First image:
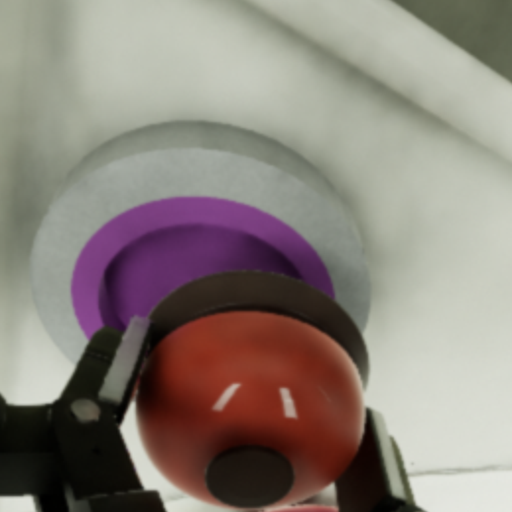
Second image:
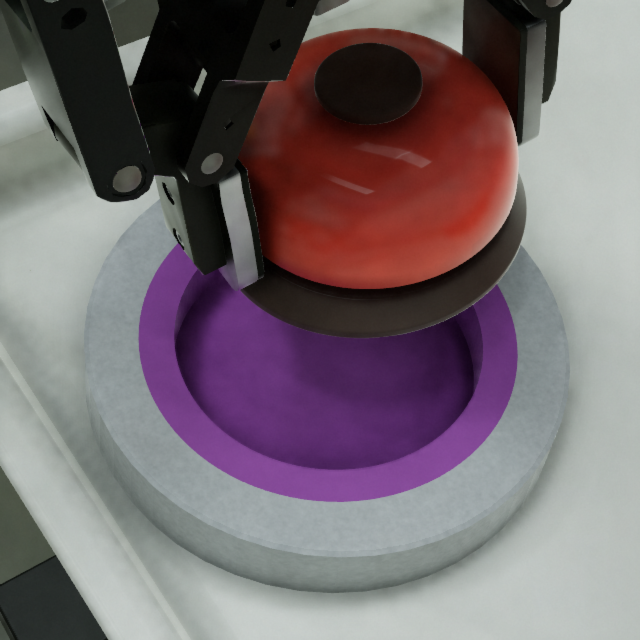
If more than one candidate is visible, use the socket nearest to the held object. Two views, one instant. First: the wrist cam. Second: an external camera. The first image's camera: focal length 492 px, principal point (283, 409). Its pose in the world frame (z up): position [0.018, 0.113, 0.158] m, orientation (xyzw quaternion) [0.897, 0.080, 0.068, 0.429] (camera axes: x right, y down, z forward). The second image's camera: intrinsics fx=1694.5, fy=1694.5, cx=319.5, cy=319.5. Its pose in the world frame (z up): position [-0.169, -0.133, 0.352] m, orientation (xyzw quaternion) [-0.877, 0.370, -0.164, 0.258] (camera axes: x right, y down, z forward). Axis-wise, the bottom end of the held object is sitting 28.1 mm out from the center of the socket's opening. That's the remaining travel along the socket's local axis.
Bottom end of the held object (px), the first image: (253, 370)
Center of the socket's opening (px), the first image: (207, 318)
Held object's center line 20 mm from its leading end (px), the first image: (250, 415)
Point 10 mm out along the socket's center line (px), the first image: (206, 338)
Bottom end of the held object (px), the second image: (368, 215)
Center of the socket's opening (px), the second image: (329, 337)
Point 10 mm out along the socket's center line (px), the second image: (334, 312)
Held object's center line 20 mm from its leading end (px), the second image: (367, 157)
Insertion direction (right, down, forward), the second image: [-0.10, 0.57, 0.81]
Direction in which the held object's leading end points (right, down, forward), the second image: [0.04, 0.59, 0.81]
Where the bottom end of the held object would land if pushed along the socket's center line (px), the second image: (354, 288)
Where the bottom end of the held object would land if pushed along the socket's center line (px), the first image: (252, 312)

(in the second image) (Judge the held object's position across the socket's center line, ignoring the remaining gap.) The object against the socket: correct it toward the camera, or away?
toward the camera

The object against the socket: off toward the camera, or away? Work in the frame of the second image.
away

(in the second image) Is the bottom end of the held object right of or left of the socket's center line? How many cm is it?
0.38 cm right

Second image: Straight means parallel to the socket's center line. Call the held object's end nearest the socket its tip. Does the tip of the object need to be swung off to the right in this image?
No.

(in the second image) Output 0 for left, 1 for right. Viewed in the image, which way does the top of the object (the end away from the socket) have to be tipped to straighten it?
1

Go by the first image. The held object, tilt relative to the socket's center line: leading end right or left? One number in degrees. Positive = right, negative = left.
4
